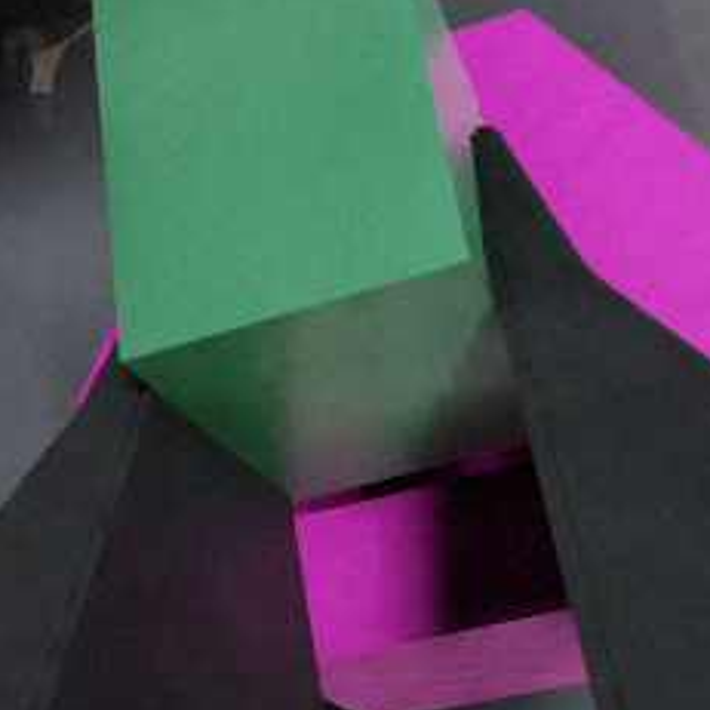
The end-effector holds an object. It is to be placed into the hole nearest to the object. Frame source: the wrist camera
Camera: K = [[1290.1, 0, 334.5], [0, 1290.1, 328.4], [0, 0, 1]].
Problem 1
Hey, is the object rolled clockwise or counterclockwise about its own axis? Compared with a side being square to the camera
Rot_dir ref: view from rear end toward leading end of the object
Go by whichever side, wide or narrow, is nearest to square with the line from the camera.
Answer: clockwise

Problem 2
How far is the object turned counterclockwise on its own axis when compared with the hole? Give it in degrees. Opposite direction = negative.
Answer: 1

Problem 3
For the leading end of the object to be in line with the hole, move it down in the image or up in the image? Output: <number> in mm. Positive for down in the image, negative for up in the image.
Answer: -1.6

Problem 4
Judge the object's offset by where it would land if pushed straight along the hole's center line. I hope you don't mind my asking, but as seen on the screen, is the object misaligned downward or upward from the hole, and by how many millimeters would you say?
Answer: Downward, 1.6 mm
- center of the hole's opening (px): (405, 311)
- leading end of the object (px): (389, 291)
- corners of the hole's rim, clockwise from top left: (268, 193), (493, 124), (567, 452), (308, 514)
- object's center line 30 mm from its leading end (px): (284, 133)
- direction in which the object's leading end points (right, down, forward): [0.32, 0.40, 0.86]
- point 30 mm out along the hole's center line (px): (308, 168)
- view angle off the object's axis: 30°
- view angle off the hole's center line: 30°
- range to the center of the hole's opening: 13.7 cm

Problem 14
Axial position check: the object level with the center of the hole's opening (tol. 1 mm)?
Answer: no
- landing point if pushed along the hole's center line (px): (411, 324)
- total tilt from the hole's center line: 1°
